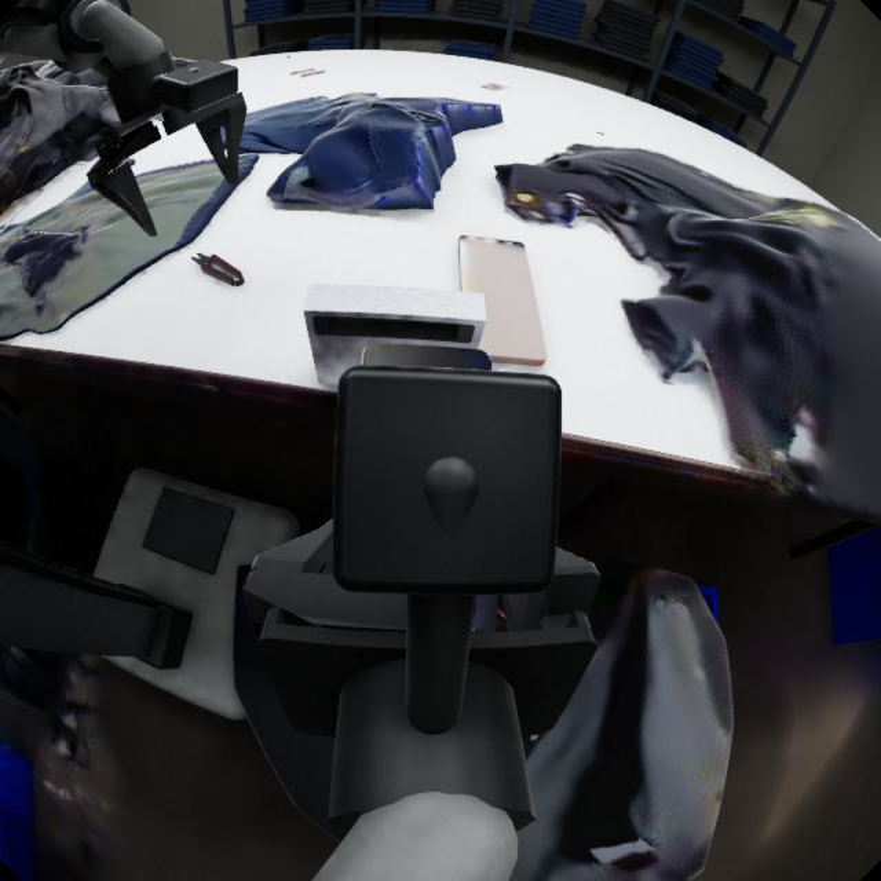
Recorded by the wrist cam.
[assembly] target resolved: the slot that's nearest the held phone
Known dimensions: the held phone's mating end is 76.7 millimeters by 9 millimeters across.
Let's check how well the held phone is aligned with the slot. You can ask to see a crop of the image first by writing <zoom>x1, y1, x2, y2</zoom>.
<zoom>290, 200, 590, 500</zoom>
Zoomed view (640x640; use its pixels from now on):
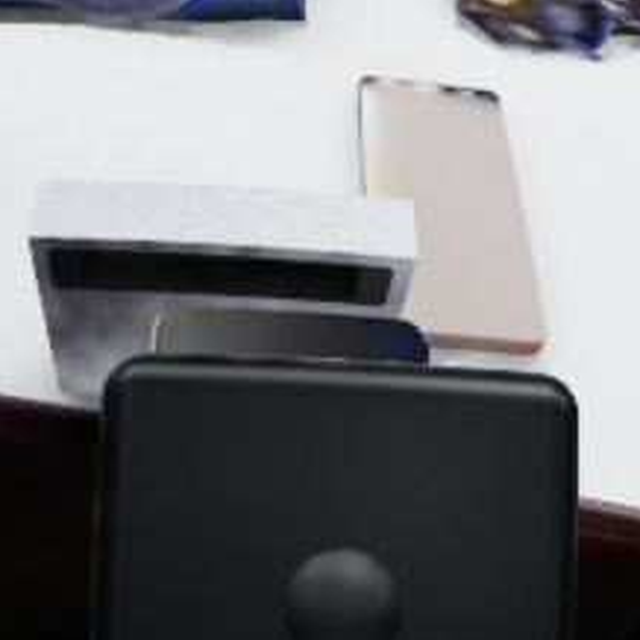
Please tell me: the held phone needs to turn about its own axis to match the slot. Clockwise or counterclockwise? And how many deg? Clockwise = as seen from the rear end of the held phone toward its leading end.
0.5° clockwise
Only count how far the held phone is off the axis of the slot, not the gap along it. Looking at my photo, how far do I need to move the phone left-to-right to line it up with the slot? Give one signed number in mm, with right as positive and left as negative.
-21.7 mm
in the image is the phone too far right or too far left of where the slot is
too far right
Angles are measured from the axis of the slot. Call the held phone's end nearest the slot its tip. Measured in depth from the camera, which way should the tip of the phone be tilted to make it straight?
Away from the camera
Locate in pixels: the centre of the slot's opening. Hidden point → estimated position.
(219, 275)
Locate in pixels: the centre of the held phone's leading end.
(292, 317)
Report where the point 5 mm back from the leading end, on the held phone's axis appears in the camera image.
(291, 332)
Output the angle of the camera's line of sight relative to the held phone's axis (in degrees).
57.6
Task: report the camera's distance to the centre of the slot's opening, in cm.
26.5 cm
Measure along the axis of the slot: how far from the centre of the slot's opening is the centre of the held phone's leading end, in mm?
15.5 mm
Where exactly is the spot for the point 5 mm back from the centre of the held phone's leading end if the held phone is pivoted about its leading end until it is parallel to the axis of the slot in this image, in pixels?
(292, 331)
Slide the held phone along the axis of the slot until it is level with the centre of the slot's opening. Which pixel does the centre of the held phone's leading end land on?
(293, 277)
